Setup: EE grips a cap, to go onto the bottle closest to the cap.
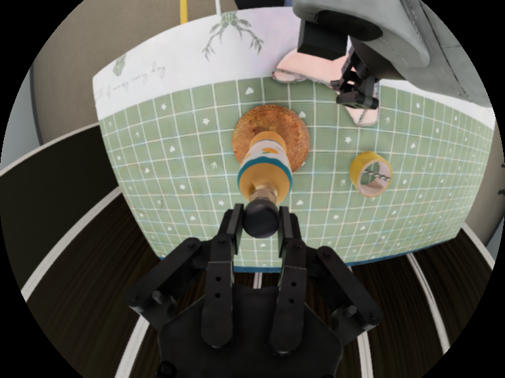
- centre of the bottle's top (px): (262, 207)
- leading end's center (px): (261, 213)
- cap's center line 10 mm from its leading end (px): (260, 219)
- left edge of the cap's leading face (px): (244, 211)
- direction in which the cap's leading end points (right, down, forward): [0.09, -0.34, 0.94]
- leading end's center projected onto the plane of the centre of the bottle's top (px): (262, 208)
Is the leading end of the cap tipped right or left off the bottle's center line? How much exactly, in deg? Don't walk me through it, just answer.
0°
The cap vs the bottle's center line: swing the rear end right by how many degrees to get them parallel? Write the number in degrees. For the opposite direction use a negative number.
0
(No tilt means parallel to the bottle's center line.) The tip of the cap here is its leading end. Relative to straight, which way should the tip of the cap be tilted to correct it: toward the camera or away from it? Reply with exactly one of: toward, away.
toward
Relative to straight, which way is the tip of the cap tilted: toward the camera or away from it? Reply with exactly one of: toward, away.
away
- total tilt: 10°
